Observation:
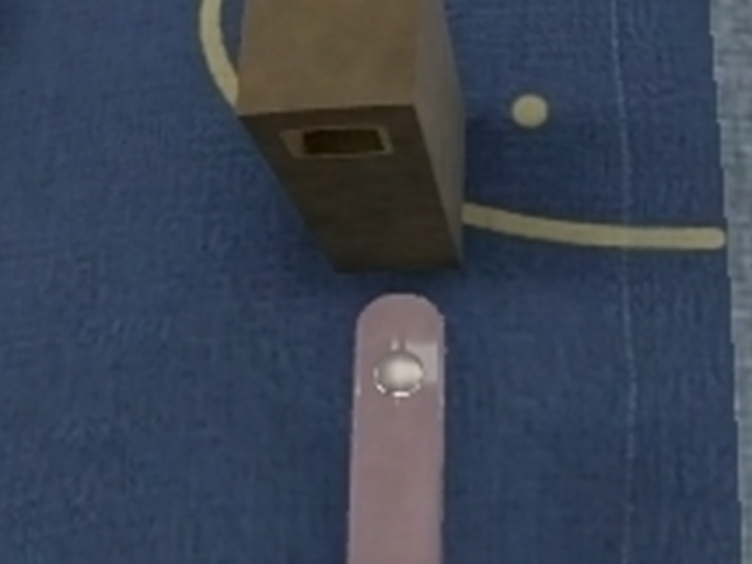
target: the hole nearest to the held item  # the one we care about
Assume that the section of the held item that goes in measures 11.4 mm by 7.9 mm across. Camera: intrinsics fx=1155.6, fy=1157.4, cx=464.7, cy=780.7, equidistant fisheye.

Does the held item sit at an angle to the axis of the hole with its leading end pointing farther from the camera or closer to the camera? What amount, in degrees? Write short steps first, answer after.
If it were straight, the held item would be seen about 73° from end-on
It's seen about 66° from end-on
Its back end leans 73 - 66 = 7° closer to the camera, so its leading end points farther from the camera
So: farther, 7°

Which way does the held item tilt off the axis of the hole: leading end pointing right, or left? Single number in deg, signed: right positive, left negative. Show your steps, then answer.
Leading end at (402, 303)
20 mm back along its center line: (398, 445)
If it were straight, that would be at (398, 449)
The difference has a component of 1.0 px left
At about 7.77 px/mm, that's 1.0 / 7.77 = 0.1 mm
Its back end leans asin(0.1 / 20) = 0° that way
So: 0

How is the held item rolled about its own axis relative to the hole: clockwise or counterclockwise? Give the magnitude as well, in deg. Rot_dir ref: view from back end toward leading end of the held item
clockwise, 5°

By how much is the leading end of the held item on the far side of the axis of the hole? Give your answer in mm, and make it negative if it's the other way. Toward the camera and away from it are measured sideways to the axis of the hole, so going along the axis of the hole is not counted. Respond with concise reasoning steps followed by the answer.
Leading end at (402, 303), hole at (337, 142)
Gap along the axis ≈ 25.3 mm
Pushed straight in, it lands at (407, 134)
Its miss has a component of 9.4 px closer to the camera
Scale that way ≈ 2.97 px/mm
Offset = 9.4 / 2.97 = 3.2 mm
So: -3.2

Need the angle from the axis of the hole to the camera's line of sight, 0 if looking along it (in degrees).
65°

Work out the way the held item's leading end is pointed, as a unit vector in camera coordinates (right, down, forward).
[0.01, -1.00, 0.01]
